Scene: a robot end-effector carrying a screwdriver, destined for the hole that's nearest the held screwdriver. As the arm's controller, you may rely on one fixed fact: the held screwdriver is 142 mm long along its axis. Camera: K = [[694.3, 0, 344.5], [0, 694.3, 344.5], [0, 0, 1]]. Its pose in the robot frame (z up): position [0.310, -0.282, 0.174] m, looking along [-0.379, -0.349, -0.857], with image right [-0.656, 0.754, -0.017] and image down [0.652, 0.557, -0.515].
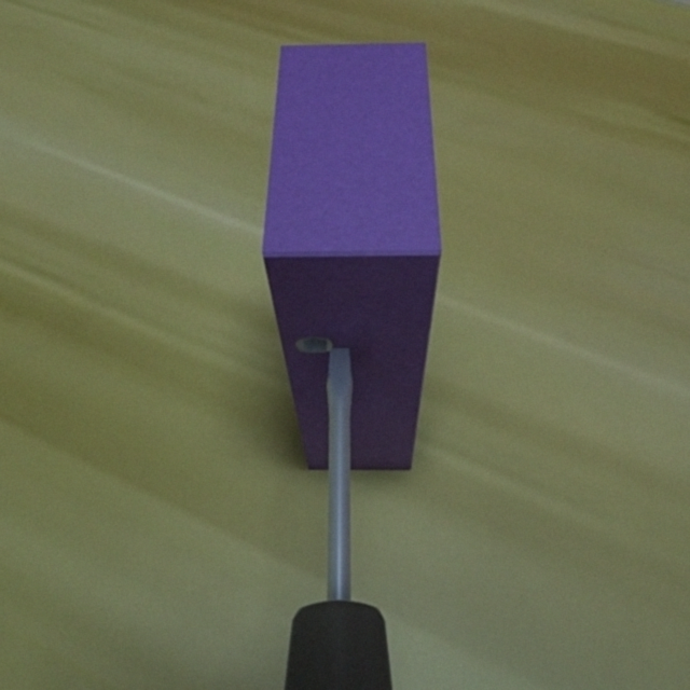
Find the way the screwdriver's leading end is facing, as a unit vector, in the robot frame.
[-0.75, -0.66, -0.10]
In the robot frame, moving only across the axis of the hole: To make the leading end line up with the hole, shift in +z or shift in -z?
-z
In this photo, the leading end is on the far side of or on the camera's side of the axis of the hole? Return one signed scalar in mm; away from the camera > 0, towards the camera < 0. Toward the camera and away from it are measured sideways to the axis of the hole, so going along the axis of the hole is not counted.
-2.7
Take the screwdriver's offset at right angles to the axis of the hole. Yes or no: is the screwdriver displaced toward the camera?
Yes
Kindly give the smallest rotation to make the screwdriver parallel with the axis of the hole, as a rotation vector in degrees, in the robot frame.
[-4, 5, -1]
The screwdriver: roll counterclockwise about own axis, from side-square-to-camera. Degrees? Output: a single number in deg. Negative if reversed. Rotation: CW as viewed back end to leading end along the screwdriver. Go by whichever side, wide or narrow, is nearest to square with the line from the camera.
3
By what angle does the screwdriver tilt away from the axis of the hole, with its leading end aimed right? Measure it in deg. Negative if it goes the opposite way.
0
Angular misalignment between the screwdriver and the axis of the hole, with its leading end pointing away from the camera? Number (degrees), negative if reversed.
6
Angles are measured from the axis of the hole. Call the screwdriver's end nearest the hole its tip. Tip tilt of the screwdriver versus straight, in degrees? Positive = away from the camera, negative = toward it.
+6°
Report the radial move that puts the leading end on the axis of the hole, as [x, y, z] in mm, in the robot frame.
[3.1, -3.7, -2.5]
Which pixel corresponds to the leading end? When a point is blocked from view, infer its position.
[339, 349]
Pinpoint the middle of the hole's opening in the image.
[314, 345]
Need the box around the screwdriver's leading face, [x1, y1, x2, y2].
[329, 347, 350, 351]
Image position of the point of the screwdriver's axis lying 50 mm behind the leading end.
[338, 644]
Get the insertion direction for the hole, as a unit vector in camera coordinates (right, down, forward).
[0.01, -0.86, 0.51]
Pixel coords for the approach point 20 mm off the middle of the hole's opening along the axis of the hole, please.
[310, 446]
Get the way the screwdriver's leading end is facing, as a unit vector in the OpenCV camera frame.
[0.00, -0.80, 0.60]
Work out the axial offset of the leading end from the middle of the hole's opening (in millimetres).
2.3 mm
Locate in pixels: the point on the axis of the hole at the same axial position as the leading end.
[313, 356]
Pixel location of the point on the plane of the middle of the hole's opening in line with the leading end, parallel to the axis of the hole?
[340, 338]
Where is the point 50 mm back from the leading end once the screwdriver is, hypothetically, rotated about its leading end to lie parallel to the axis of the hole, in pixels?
[334, 651]
